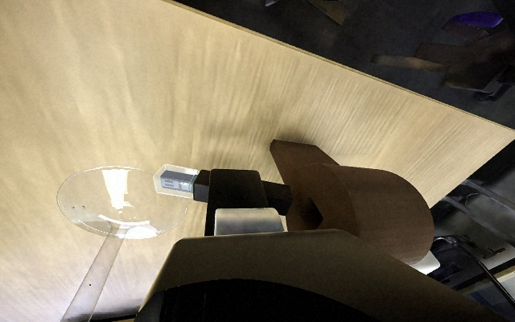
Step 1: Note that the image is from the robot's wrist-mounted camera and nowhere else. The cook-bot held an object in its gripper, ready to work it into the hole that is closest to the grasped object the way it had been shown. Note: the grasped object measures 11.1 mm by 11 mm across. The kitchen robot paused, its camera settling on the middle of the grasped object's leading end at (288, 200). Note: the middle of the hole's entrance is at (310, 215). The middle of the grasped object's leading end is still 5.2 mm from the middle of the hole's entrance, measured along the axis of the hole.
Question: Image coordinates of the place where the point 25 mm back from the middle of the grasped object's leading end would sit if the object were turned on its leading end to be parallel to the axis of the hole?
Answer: (238, 200)

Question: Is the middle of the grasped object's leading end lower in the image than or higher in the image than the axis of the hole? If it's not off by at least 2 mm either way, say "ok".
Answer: higher

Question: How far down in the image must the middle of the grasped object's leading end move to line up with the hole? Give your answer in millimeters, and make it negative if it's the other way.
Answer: 6.6

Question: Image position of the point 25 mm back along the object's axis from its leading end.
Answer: (237, 191)

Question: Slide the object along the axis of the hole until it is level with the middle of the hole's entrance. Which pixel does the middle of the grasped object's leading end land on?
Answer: (297, 200)

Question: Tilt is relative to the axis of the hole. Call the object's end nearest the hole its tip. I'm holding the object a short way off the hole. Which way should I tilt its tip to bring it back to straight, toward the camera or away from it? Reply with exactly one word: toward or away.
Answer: away

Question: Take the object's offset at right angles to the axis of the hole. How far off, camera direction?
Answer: 9.0 mm too far from the camera.

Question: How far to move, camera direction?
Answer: 9.0 mm toward the camera.

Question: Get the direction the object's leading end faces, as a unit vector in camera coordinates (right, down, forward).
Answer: [0.98, 0.19, 0.07]

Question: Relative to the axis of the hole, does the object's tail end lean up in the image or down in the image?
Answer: up

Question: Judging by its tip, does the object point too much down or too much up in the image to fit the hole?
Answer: down
